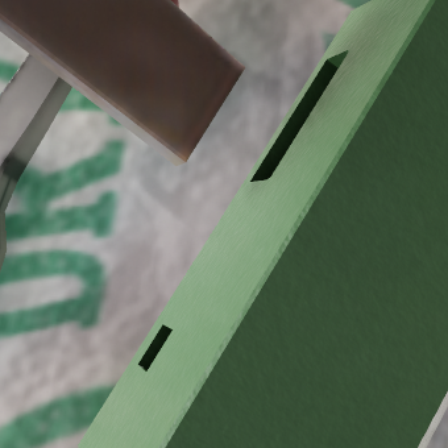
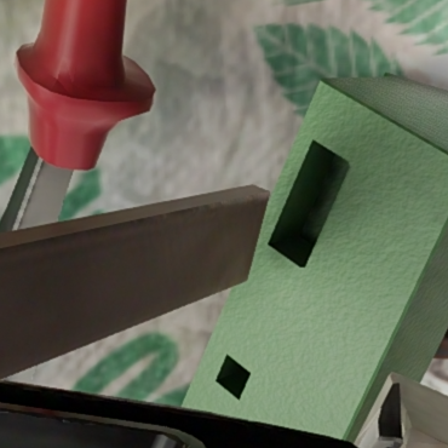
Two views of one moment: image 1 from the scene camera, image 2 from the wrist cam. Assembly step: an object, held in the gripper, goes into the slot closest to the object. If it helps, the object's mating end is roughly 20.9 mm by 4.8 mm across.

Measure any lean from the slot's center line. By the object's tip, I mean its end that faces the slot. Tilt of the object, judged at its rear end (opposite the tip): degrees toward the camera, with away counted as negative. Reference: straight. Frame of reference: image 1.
5°
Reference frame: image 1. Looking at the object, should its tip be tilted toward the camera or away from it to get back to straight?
toward
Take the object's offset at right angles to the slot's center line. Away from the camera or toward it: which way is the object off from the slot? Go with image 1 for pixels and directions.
away
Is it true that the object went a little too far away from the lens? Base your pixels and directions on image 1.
Yes
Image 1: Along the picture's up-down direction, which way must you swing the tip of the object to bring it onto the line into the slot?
Upward
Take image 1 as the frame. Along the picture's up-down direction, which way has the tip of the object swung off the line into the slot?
Downward
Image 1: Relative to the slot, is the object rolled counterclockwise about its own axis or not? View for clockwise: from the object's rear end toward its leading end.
Yes
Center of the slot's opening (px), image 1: (299, 116)
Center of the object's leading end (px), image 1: (213, 116)
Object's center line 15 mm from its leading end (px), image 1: (142, 59)
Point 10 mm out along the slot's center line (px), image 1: (252, 81)
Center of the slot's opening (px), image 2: (308, 204)
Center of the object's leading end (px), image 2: (250, 233)
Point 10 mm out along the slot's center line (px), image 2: (283, 210)
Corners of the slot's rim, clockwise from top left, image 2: (312, 139), (351, 163), (304, 270), (267, 244)
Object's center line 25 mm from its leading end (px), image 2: (189, 252)
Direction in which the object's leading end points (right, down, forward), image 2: [0.46, -0.01, 0.89]
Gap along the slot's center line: 12 mm
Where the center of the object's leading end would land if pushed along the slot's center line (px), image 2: (280, 226)
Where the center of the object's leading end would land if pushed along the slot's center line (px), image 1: (268, 155)
